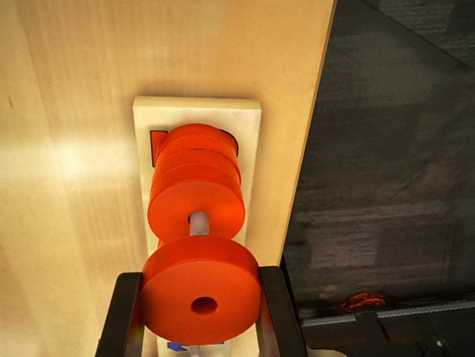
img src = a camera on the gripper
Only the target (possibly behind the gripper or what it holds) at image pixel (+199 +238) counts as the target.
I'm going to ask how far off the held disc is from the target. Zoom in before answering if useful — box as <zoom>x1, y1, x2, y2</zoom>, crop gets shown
<zoom>120, 187, 290, 357</zoom>
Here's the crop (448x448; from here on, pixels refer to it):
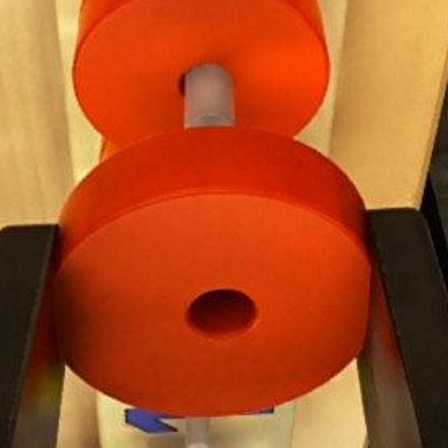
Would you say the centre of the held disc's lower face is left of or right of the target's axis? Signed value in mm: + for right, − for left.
0.3
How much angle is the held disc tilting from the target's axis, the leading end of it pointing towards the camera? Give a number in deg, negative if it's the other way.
-6
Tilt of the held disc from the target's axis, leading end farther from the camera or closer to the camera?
Farther
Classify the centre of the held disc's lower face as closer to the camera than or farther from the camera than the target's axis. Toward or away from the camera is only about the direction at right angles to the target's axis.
Closer
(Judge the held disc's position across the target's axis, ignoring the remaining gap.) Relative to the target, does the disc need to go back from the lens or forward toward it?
Back from the lens, 2.1 mm.
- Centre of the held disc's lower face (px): (214, 244)
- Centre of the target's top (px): (210, 134)
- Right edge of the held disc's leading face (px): (369, 237)
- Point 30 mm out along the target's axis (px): (214, 331)
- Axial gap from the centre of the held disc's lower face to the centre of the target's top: 19.7 mm
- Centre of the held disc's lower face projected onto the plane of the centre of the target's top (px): (212, 123)
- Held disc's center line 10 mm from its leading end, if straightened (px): (216, 318)
